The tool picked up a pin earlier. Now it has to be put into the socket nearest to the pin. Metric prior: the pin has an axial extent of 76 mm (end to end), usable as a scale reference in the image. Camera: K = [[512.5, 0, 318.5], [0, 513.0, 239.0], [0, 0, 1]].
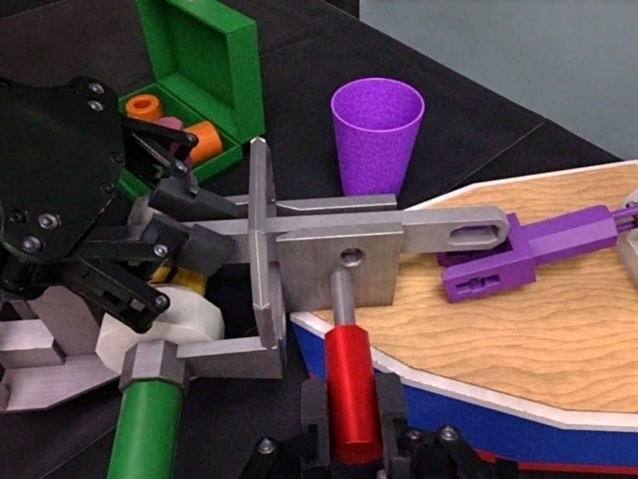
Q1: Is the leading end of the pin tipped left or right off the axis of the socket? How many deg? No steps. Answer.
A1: Right, 1°

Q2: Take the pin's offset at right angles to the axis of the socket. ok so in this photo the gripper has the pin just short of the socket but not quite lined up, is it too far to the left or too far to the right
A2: too far to the left

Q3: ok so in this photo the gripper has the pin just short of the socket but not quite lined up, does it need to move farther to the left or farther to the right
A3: farther to the right

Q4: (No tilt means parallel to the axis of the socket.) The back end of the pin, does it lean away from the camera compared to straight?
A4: No

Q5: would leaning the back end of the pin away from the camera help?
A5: yes

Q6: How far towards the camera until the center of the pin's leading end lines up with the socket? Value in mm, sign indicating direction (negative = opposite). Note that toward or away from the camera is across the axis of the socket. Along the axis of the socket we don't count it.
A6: 4

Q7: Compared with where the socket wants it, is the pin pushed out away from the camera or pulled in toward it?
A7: Pushed out

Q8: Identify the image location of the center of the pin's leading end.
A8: (339, 269)

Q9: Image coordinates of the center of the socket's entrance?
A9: (352, 257)

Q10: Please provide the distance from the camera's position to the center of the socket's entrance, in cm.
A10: 21.0 cm

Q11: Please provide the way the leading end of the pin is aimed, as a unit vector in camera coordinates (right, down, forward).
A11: [-0.04, -0.70, 0.71]

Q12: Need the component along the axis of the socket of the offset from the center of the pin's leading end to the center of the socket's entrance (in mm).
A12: 2 mm

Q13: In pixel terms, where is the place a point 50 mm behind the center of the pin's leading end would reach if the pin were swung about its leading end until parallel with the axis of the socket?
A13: (352, 383)
